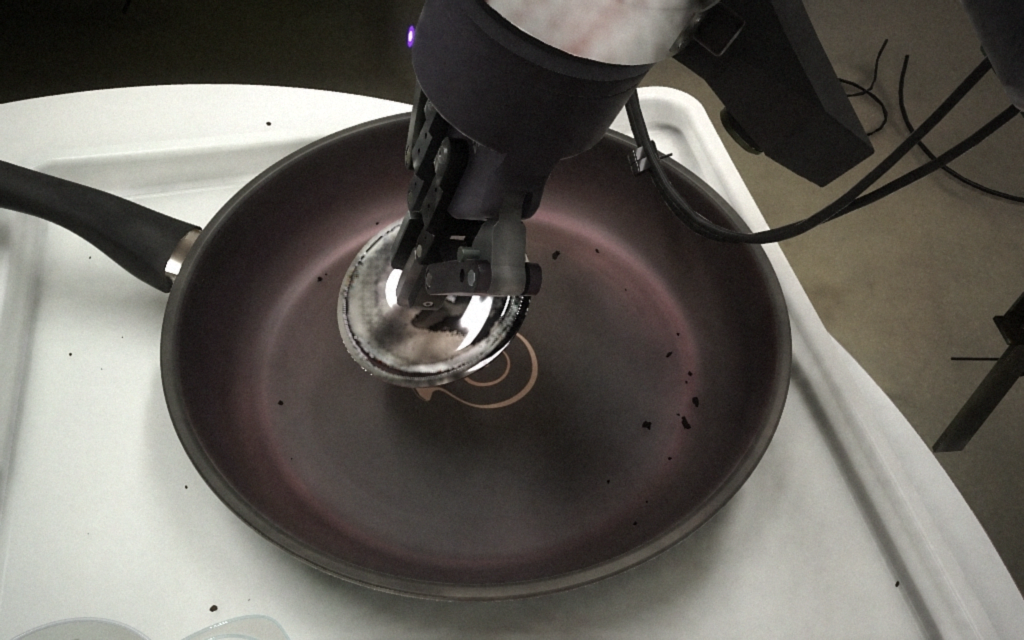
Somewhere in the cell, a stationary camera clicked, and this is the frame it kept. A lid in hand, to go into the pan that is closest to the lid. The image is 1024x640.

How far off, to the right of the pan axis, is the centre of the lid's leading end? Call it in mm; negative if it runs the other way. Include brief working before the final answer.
Leading end at (433, 293), pan at (479, 297)
Gap along the axis ≈ 17.1 mm
Pushed straight in, it lands at (434, 316)
Its miss has a component of 45.5 px left
Scale that way ≈ 2.01 px/mm
Offset = 45.5 / 2.01 = 22.6 mm
=> -22.6
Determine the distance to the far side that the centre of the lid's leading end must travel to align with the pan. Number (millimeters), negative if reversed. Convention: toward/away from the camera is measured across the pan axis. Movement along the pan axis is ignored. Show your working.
Leading end at (433, 293), pan at (479, 297)
Gap along the axis ≈ 17.1 mm
Pushed straight in, it lands at (434, 316)
Its miss has a component of 17.5 px to the near side
Scale that way ≈ 1.54 px/mm
Offset = 17.5 / 1.54 = 11.4 mm
=> +11.4
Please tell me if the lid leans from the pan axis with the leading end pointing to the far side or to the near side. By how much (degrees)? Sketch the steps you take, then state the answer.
Leading end at (433, 293)
10 mm back along its center line: (426, 284)
If it were straight, that would be at (432, 280)
The difference has a component of 3.1 px to the near side
At about 1.6 px/mm, that's 3.1 / 1.6 = 1.9 mm
Its back end leans asin(1.9 / 10) = 11° that way, so its leading end points to the far side
=> far side, 11 deg
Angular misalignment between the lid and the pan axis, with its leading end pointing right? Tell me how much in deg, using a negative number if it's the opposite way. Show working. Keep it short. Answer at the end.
Leading end at (433, 293)
10 mm back along its center line: (426, 284)
If it were straight, that would be at (432, 280)
The difference has a component of 5.6 px left
At about 2.14 px/mm, that's 5.6 / 2.14 = 2.6 mm
Its back end leans asin(2.6 / 10) = 15° that way, so its leading end points right
=> +15
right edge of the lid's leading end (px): (532, 277)
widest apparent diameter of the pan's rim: 607 px
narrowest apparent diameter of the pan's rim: 472 px
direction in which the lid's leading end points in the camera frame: [0.23, 0.43, 0.87]
